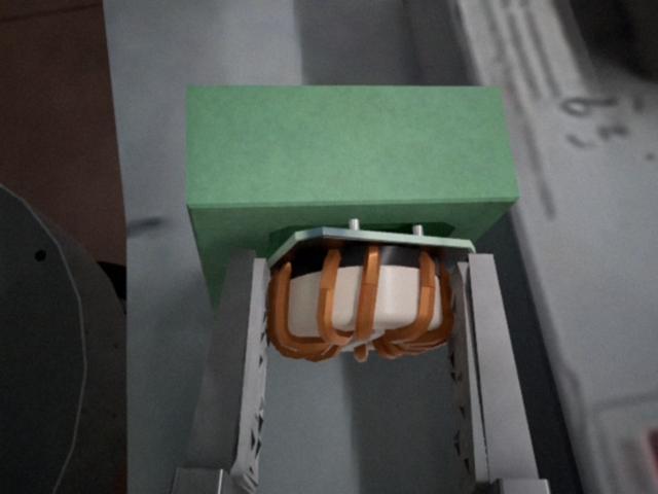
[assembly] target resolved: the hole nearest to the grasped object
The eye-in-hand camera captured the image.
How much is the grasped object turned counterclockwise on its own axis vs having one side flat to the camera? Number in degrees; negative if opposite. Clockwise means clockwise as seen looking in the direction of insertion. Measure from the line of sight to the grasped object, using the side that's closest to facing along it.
-26
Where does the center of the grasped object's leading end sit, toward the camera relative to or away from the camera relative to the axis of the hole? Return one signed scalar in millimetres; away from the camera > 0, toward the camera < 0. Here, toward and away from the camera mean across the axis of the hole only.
-12
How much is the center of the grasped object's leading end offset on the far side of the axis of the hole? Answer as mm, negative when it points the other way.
-12
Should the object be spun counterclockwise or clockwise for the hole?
Counterclockwise
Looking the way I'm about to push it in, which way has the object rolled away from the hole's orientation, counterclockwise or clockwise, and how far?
Clockwise, 16°.
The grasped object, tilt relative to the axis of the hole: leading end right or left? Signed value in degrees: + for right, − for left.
1
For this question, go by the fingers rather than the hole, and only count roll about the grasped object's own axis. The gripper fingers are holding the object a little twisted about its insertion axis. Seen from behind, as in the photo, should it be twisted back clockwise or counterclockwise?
Counterclockwise
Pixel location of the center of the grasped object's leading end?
(354, 246)
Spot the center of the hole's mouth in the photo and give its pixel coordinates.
(352, 254)
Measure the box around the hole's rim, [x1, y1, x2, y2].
[264, 221, 462, 281]
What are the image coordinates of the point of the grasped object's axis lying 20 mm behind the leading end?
(362, 345)
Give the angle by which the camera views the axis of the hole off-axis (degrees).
72°
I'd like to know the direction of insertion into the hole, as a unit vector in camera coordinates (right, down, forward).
[-0.07, -0.95, 0.32]
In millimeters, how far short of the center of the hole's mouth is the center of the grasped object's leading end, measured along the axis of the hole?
2 mm
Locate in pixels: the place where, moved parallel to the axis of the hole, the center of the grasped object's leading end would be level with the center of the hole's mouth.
(354, 236)
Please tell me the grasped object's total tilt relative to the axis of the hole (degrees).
1°
